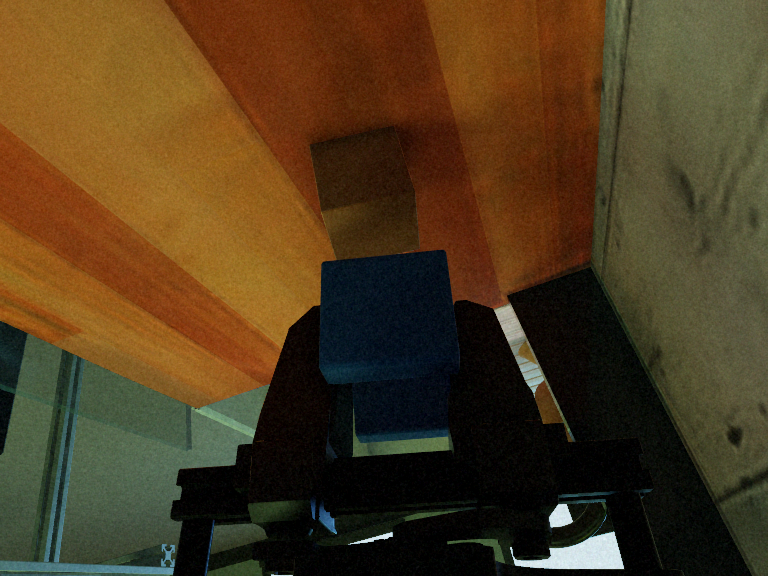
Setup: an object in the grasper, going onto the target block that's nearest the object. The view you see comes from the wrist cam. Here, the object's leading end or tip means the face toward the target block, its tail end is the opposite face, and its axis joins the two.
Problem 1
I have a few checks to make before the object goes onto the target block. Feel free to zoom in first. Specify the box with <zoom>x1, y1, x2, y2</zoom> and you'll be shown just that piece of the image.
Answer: <zoom>190, 140, 510, 460</zoom>
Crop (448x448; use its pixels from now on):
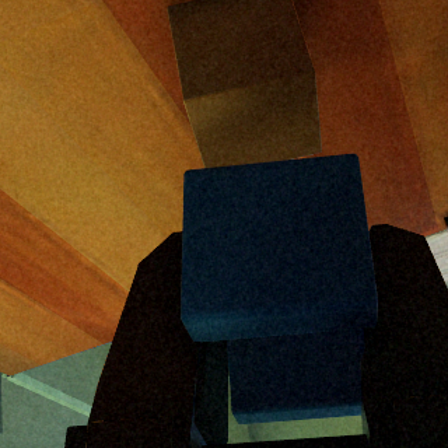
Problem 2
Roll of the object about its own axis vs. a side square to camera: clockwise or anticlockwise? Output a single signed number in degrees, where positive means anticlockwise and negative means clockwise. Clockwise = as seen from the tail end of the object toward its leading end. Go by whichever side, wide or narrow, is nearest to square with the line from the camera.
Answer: 3
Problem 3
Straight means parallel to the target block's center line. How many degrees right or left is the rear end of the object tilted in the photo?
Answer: 9° left.
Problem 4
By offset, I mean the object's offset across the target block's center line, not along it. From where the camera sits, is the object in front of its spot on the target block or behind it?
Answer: in front
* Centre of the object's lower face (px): (285, 243)
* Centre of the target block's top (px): (258, 129)
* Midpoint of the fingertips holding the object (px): (283, 246)
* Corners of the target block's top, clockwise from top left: (181, 100), (317, 69), (323, 153), (207, 180)
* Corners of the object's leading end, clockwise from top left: (182, 167), (358, 149), (359, 298), (235, 308)
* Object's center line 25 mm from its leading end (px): (293, 361)
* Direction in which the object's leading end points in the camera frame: [-0.05, -0.85, 0.53]
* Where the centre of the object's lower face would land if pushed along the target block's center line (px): (257, 127)
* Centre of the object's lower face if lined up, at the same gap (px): (287, 245)
